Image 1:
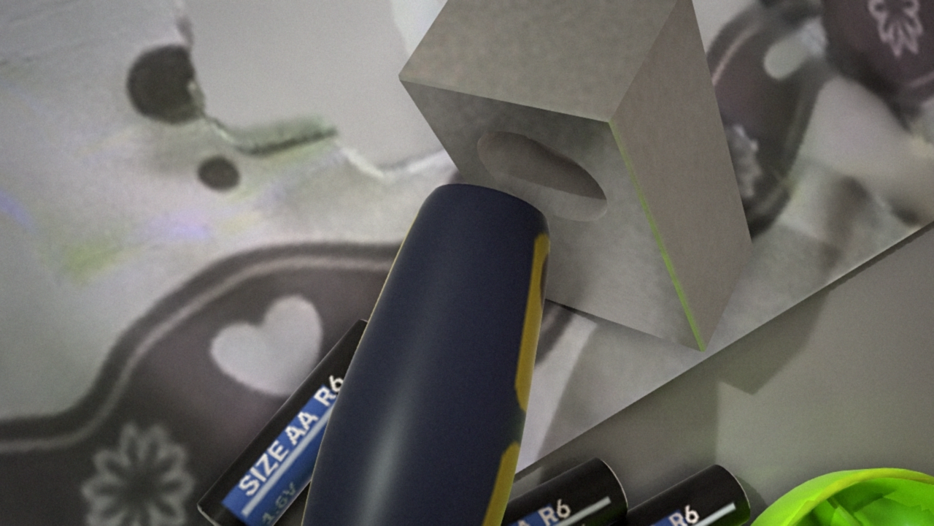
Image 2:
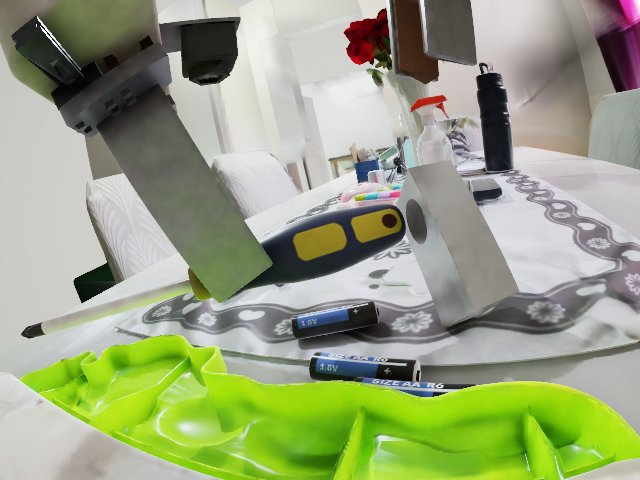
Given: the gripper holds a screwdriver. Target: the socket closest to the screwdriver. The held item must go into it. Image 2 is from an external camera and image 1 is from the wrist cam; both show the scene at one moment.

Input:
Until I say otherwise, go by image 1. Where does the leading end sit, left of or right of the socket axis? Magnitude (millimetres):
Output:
left, 5.0 mm
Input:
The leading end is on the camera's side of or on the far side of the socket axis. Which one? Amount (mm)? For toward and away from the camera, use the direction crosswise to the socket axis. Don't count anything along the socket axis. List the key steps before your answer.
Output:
Image 1: leading end at (492, 202), socket at (540, 178)
Image 2: leading end at (396, 222), socket at (415, 221)
Let g be the gap along the axis, d the offset away from image 1's camera, and s the offset to the right in image 1
s ≈ -5.0 mm
In image 1 it looks 7.5 mm out along the axis: 0.91 g + 0.41 d + 0.01 s = 7.5
In image 2 it looks -2.4 mm across the axis (down is positive): 0.99 d + 0.17 s = -2.4
Solving: g = 9.0 mm, d = -1.6 mm
Answer: camera's side, 1.6 mm
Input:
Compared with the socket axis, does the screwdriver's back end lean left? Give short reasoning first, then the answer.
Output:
Leading end at (492, 202)
50 mm back along its center line: (405, 503)
If it were straight, that would be at (333, 472)
The difference has a component of 78.0 px right
At about 6.68 px/mm, that's 78.0 / 6.68 = 11.7 mm
Its back end leans asin(11.7 / 50) = 14° that way, so its leading end points left
Answer: no
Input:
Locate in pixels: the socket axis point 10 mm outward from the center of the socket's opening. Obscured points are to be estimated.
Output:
(513, 225)
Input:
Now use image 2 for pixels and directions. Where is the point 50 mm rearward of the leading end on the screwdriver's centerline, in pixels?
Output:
(311, 248)
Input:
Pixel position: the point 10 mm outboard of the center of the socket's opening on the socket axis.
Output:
(399, 226)
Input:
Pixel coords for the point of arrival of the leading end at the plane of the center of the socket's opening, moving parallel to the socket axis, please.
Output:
(411, 218)
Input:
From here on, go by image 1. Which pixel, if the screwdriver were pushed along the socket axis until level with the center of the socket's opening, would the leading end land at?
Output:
(517, 159)
